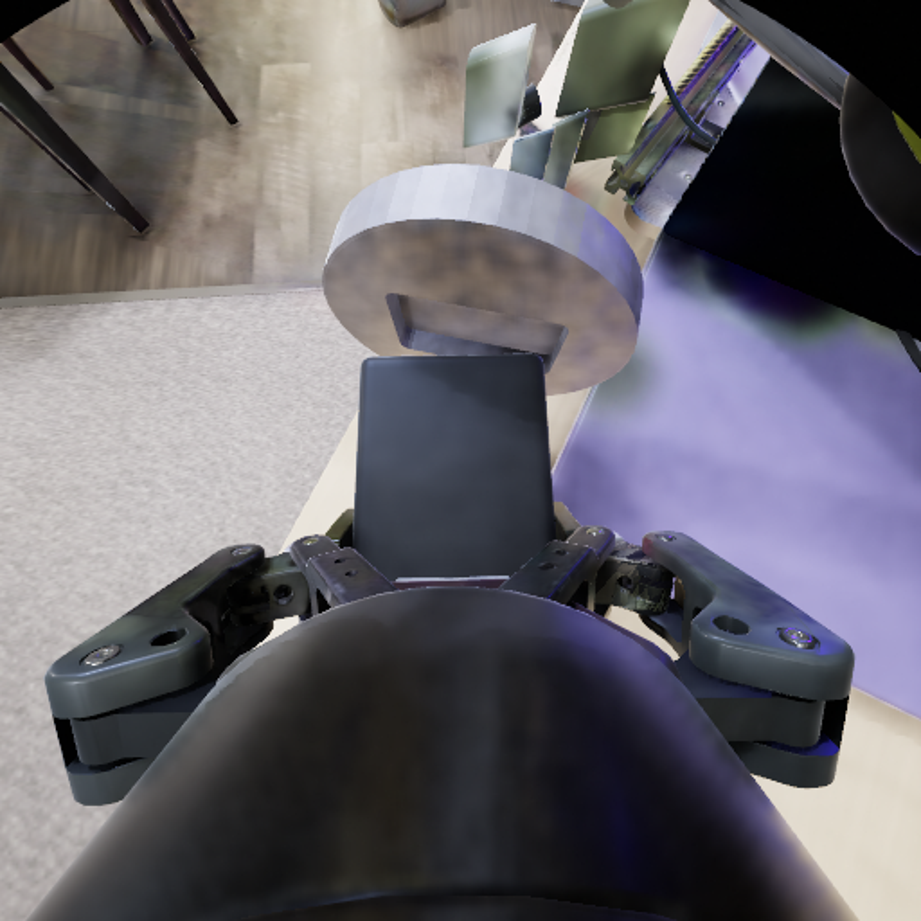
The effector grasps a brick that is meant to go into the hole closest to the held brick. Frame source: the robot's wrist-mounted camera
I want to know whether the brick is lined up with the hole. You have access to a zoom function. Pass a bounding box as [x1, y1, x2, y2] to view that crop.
[230, 150, 700, 620]
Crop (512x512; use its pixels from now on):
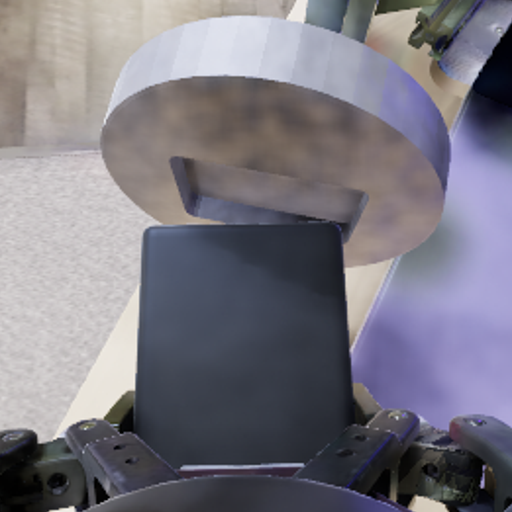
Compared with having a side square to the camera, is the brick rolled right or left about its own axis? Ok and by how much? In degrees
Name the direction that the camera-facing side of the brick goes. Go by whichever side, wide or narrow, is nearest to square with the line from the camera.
left, 1°
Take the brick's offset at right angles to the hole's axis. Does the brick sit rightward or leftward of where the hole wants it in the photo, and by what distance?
Leftward, 5.9 mm
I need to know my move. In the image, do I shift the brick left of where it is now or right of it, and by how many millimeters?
Right of it, 5.9 mm
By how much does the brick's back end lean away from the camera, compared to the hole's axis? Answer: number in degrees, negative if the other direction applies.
-4
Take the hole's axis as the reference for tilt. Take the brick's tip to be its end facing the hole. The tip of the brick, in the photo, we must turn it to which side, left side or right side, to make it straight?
right
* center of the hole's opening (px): [266, 205]
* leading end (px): [243, 246]
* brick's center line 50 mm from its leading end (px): [244, 363]
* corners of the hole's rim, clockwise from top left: [166, 154], [372, 192], [345, 245], [186, 215]
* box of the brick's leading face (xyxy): [144, 218, 339, 268]
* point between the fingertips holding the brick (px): [245, 402]
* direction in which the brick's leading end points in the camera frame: [-0.02, -0.97, 0.23]
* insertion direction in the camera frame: [0.21, -0.96, 0.19]
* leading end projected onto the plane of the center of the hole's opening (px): [252, 205]
